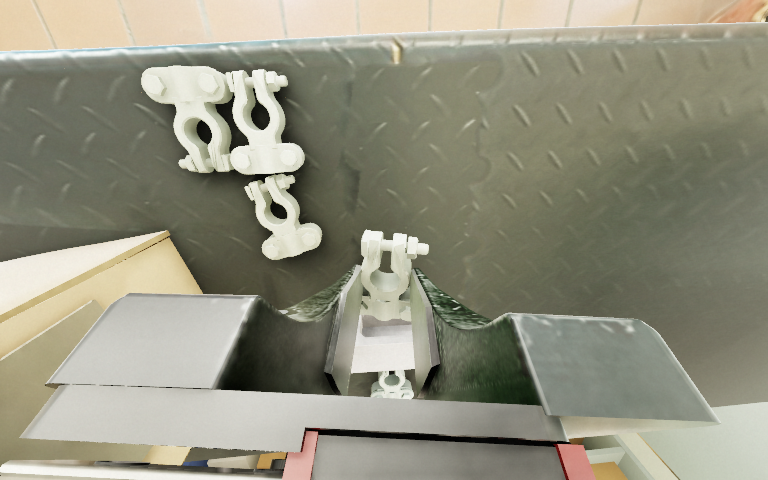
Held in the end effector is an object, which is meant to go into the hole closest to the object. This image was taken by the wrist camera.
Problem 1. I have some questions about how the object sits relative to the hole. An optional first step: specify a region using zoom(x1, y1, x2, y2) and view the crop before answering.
zoom(300, 240, 450, 390)
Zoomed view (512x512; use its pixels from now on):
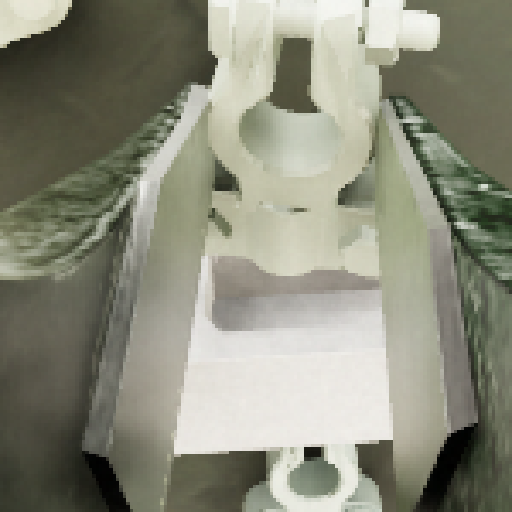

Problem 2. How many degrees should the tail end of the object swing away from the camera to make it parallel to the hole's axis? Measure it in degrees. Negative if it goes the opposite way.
-0.7

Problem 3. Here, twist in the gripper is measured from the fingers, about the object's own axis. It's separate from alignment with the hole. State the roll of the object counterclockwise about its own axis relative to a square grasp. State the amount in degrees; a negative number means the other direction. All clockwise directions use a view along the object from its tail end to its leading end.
-5.6

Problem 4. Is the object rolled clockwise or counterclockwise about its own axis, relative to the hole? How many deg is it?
11.6° clockwise

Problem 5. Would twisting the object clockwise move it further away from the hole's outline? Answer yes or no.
Yes

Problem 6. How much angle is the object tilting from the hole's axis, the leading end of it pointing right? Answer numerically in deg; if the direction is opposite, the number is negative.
-0.8

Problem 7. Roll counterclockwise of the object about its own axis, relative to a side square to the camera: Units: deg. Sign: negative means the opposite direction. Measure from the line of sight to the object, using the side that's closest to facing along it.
-5.4

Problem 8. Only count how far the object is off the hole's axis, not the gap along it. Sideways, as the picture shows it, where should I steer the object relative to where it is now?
Further right

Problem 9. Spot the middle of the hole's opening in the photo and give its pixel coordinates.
(322, 285)

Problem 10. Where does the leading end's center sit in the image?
(287, 241)

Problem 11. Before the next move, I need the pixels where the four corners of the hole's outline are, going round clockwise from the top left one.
(204, 253), (430, 241), (448, 318), (204, 333)

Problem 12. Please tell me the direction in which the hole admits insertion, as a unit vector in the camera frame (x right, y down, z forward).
[-0.01, 0.78, 0.62]

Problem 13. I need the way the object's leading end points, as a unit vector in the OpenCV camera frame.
[-0.03, 0.79, 0.62]

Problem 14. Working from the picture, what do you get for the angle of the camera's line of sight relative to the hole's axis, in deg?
33.0

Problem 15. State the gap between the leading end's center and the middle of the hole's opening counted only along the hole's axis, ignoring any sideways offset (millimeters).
15

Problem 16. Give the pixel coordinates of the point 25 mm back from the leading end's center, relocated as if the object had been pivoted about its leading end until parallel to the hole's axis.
(289, 155)

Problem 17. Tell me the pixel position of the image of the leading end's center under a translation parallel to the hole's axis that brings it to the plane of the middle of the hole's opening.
(286, 286)
